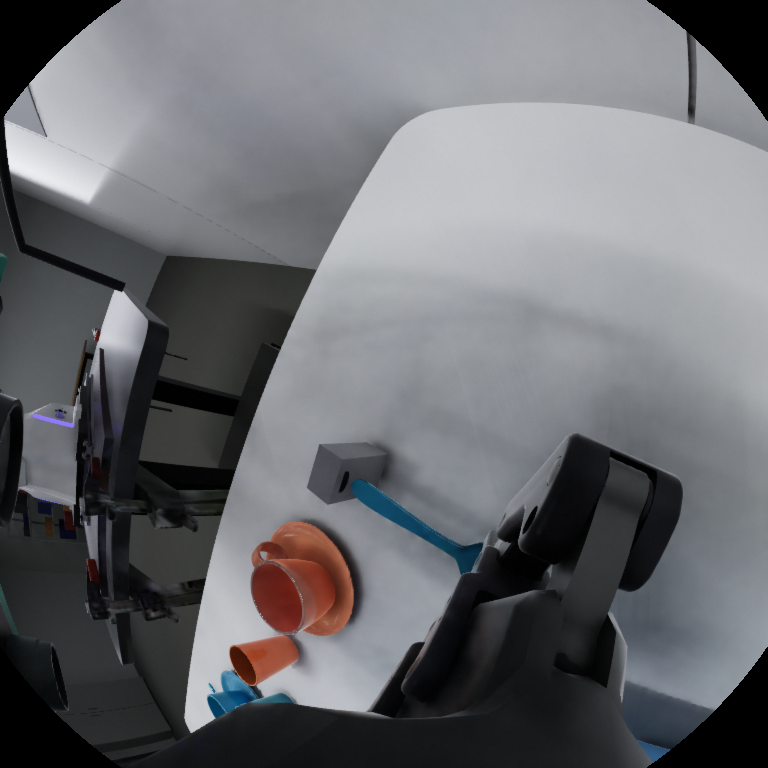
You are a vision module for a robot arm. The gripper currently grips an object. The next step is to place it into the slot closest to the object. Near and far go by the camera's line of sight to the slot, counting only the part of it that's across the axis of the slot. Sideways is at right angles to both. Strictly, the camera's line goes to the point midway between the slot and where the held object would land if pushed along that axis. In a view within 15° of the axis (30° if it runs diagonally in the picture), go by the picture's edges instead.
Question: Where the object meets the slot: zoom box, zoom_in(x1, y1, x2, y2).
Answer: zoom_in(330, 430, 430, 530)
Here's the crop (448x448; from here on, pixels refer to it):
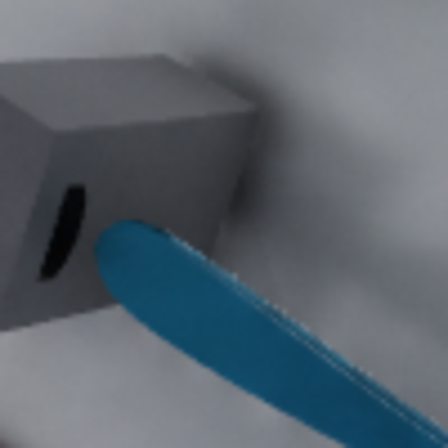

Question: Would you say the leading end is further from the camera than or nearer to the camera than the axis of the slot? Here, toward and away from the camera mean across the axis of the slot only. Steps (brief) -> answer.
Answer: Leading end at (102, 239), slot at (65, 232)
Gap along the axis ≈ 3.6 mm
Pushed straight in, it lands at (83, 226)
Its miss has a component of 10.4 px further from the camera
Scale that way ≈ 4.19 px/mm
Offset = 10.4 / 4.19 = 2.5 mm
=> Further

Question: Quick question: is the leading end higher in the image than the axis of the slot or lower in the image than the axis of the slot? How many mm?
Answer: 2.1 mm higher
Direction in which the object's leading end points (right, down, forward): [-0.76, -0.31, 0.56]
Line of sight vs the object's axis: 59°
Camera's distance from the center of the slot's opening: 18.9 cm
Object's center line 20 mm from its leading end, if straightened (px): (217, 316)
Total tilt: 1°
